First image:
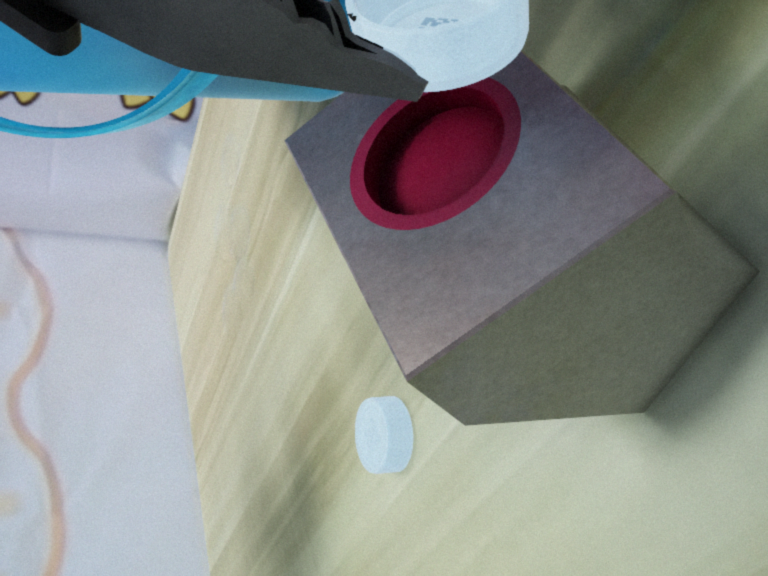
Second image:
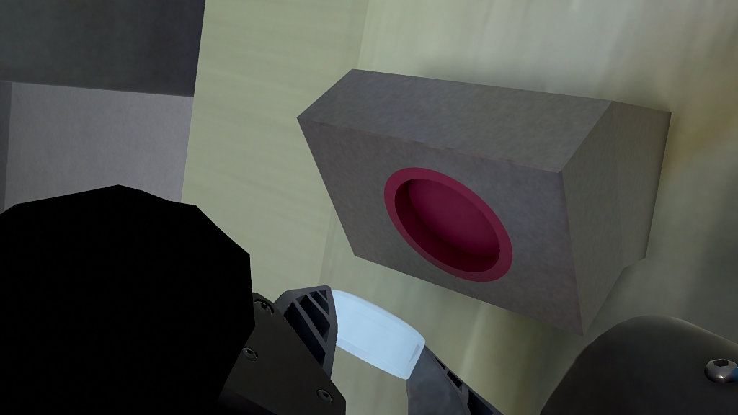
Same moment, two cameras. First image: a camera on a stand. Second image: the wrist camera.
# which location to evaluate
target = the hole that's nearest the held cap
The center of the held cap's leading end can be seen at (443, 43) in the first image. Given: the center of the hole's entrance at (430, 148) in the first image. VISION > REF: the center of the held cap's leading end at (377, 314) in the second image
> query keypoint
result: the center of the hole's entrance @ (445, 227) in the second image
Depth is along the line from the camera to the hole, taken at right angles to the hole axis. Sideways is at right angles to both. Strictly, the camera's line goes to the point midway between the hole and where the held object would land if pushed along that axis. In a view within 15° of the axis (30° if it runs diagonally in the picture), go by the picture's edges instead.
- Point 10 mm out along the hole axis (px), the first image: (410, 121)
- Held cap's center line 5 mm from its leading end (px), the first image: (439, 19)
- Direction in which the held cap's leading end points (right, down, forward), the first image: [0.20, 0.62, 0.76]
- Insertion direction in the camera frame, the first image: [0.48, 0.45, 0.75]
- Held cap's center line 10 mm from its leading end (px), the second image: (361, 345)
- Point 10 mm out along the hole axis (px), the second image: (426, 249)
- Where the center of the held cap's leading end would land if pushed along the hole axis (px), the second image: (429, 251)
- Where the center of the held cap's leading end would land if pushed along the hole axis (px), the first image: (496, 134)
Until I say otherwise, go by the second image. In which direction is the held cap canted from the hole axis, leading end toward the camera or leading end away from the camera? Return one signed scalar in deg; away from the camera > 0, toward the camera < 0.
-15
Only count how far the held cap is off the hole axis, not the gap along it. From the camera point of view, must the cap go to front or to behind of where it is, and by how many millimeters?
To front, 16.3 mm
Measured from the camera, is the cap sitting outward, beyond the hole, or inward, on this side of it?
Outward
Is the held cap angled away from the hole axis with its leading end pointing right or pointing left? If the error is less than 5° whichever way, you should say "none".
Left
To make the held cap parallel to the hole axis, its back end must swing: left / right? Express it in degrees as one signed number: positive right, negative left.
-12
